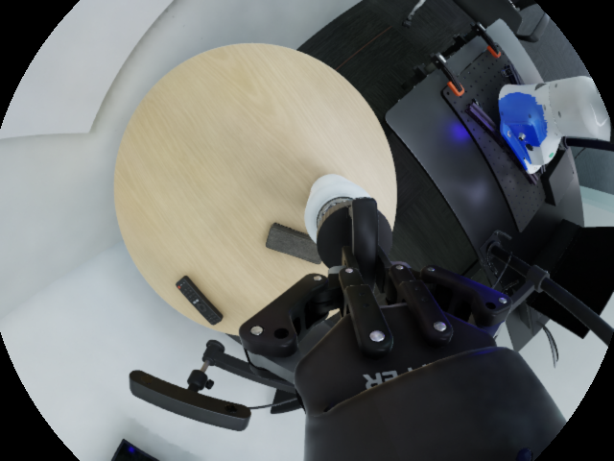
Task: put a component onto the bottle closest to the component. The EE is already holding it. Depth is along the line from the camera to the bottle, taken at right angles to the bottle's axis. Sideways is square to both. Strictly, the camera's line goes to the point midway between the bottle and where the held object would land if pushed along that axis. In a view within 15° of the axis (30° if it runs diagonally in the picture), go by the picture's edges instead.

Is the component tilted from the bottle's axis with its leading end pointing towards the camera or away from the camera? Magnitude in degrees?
towards, 3°
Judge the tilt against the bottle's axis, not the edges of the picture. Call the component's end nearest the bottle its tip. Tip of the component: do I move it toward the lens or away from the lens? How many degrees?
Away from the lens, 3°
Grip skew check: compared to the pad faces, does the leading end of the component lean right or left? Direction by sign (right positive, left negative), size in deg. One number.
0
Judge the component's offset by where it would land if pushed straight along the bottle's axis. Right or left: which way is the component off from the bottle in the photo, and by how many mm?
Right, 4 mm
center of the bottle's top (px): (344, 226)
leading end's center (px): (352, 234)
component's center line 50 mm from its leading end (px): (361, 258)
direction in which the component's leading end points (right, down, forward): [0.04, -0.34, 0.94]
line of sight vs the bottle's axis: 17°
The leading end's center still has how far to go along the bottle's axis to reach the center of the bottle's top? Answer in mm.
Can't tell exactly at this size: roughly 13 to 38 mm. A closer look would settle it.
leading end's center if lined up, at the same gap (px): (347, 235)
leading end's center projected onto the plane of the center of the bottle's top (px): (348, 225)
